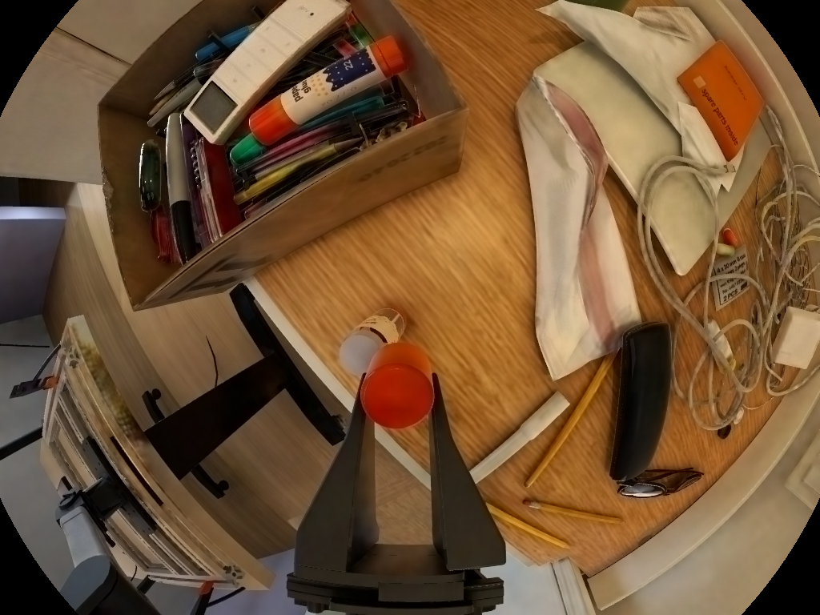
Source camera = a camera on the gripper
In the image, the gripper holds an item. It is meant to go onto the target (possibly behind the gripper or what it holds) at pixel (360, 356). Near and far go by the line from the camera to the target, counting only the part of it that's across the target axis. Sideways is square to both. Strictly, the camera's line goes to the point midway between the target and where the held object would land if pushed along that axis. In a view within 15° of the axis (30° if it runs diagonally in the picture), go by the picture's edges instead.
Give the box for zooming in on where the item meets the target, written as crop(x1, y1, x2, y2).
crop(270, 260, 520, 510)
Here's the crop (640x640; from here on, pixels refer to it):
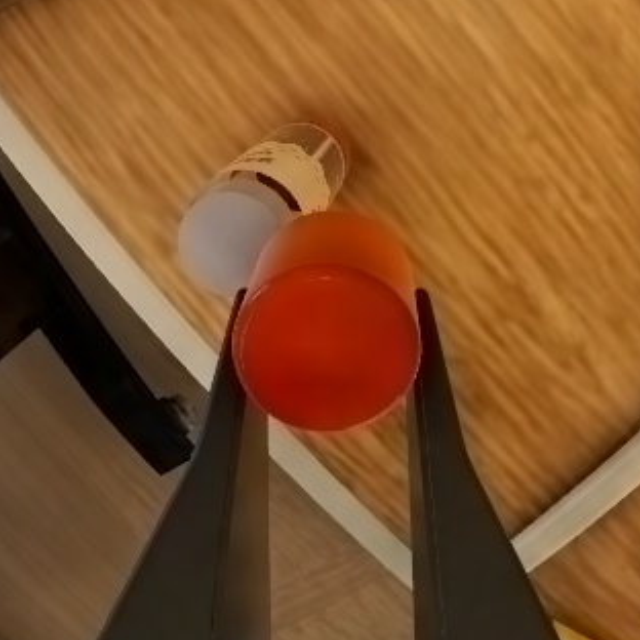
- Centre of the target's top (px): (231, 245)
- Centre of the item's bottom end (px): (333, 285)
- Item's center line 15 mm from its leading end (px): (331, 320)
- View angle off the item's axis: 21°
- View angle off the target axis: 23°
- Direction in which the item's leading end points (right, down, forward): [-0.01, -0.17, 0.99]
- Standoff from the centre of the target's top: 17.6 mm
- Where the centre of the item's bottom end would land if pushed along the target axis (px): (344, 252)
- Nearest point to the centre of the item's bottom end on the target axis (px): (207, 276)
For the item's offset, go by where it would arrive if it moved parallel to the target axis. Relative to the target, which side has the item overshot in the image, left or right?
Right
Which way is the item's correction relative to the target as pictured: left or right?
Left
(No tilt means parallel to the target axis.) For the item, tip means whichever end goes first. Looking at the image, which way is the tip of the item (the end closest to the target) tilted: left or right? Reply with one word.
left
